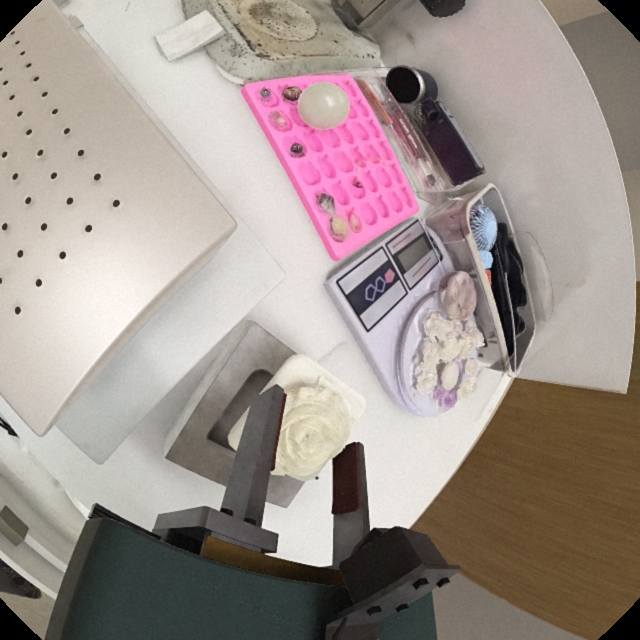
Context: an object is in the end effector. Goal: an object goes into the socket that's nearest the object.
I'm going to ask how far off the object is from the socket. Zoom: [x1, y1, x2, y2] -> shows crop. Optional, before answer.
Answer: [150, 280, 410, 540]
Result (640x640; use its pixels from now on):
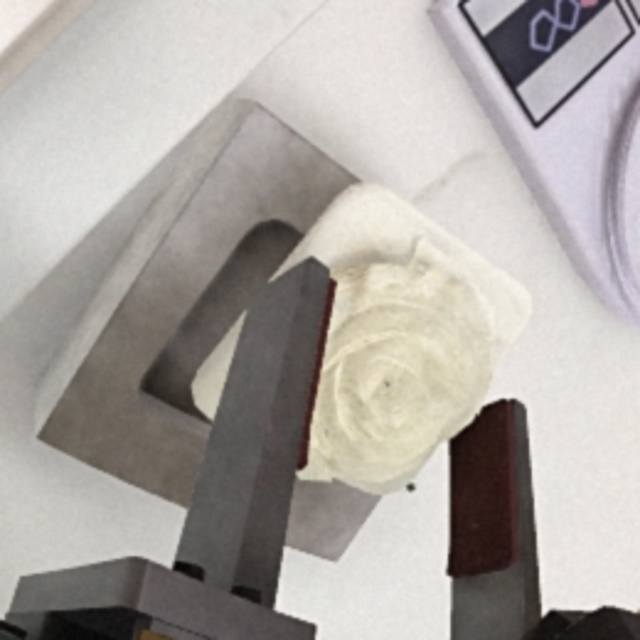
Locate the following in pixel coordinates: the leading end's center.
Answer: [371, 347]
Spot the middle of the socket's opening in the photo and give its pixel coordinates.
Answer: [285, 355]
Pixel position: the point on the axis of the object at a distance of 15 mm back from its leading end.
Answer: [398, 374]
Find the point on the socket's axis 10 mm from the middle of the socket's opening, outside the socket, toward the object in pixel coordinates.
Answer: [297, 368]
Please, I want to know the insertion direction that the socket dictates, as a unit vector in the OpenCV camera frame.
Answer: [-0.50, -0.04, 0.87]
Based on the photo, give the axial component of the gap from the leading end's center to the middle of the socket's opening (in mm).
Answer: 46.6
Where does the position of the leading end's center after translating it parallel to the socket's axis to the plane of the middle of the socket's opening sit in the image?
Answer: [298, 291]
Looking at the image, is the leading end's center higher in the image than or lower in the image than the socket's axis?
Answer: higher
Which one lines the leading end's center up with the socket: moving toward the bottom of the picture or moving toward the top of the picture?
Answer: down
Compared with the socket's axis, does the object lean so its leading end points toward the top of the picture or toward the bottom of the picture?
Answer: up
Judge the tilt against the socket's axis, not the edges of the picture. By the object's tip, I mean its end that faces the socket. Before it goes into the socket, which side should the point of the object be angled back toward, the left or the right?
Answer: It should be angled back toward the left.
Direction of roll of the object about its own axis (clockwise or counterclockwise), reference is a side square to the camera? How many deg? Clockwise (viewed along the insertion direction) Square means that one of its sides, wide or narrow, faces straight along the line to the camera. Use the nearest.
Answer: 13° counterclockwise
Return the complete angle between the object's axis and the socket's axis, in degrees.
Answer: 5
